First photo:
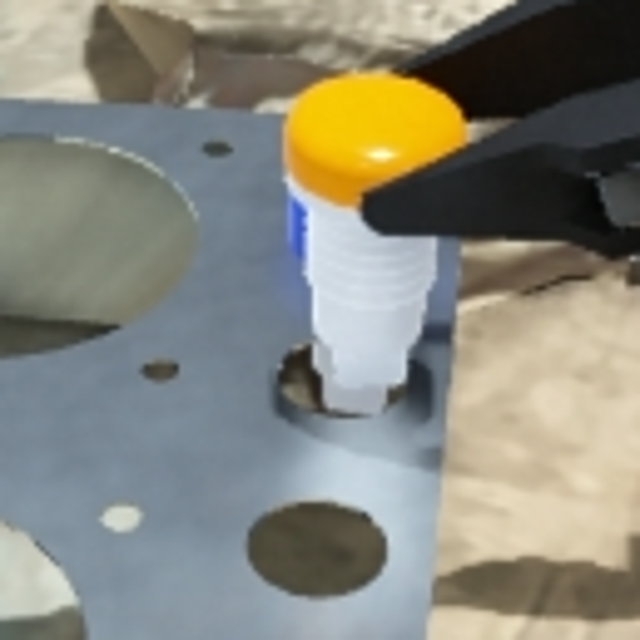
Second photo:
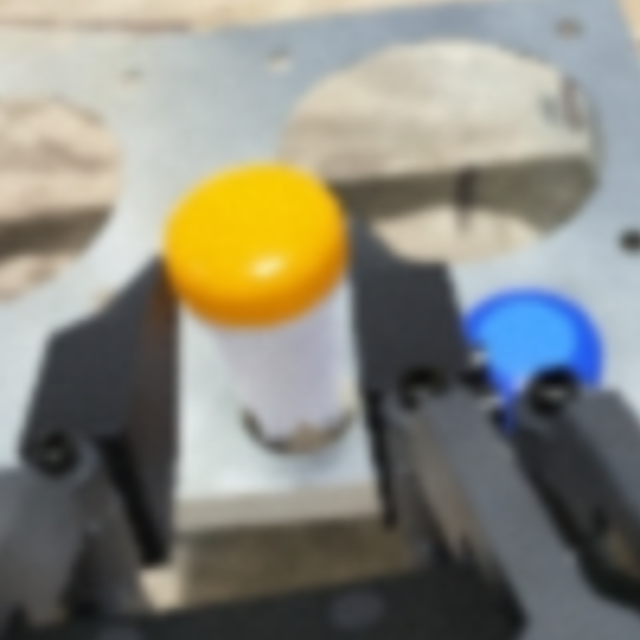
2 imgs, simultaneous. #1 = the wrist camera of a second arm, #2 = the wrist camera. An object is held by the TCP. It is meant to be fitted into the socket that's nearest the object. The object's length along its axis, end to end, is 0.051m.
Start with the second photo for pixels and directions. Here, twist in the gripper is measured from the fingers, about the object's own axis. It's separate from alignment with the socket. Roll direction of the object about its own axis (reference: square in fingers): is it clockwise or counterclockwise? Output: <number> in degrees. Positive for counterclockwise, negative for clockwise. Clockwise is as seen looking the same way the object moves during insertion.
8
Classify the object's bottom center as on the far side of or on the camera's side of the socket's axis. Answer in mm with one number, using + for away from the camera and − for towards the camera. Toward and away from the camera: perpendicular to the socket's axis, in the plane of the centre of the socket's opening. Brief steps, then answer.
The second photo: bottom at (298, 412), socket at (299, 405)
The first photo: bottom at (365, 364), socket at (343, 376)
Let g be the gap along the axis, d the offset away from the second photo's camera, and s the offset to the right in the second photo
s ≈ -0.5 mm
In the second photo it looks -1.1 mm out along the axis: 0.59 g + 0.8 d = -1.1
In the first photo it looks 2.1 mm out along the axis: 0.77 g - 0.05 d + 0.63 s = 2.1
Solving: g = 2.9 mm, d = -3.5 mm
Answer: -3.5
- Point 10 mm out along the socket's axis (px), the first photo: (345, 328)
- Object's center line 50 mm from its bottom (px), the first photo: (377, 108)
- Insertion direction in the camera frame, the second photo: [0.13, 0.70, 0.70]
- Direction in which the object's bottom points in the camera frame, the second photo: [0.15, 0.70, 0.70]
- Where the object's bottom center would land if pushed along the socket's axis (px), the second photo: (300, 421)
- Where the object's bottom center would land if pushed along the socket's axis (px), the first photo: (364, 377)
